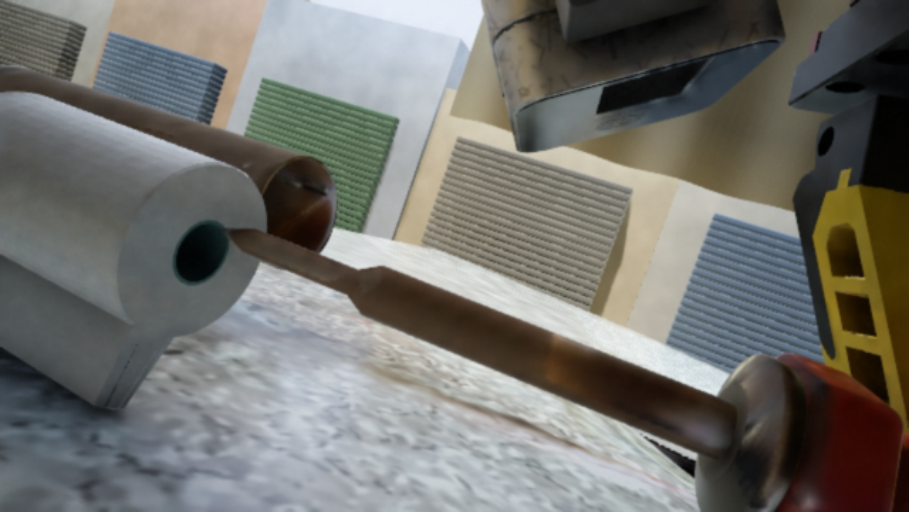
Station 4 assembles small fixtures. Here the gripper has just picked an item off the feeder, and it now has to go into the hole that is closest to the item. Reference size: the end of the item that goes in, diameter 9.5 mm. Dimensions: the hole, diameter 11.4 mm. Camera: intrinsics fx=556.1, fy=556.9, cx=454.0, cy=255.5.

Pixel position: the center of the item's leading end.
x=217, y=228
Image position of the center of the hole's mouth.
x=202, y=253
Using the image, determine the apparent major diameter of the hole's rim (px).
63
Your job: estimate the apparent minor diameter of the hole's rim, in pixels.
44
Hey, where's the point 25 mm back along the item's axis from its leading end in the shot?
x=338, y=276
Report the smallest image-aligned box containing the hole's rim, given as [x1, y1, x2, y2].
[176, 223, 226, 281]
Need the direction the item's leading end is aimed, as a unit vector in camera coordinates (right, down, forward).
[-0.92, -0.35, 0.15]
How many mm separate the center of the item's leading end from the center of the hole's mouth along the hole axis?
1 mm
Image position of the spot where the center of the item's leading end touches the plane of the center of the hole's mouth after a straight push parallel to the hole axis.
x=212, y=225
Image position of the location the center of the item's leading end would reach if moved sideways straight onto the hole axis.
x=207, y=255
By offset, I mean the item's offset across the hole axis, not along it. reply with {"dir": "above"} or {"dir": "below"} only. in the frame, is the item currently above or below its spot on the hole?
{"dir": "above"}
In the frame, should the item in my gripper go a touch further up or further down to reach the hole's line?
down
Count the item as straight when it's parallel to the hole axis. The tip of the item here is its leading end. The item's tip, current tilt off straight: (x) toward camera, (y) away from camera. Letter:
x
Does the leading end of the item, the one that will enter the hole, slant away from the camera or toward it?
toward
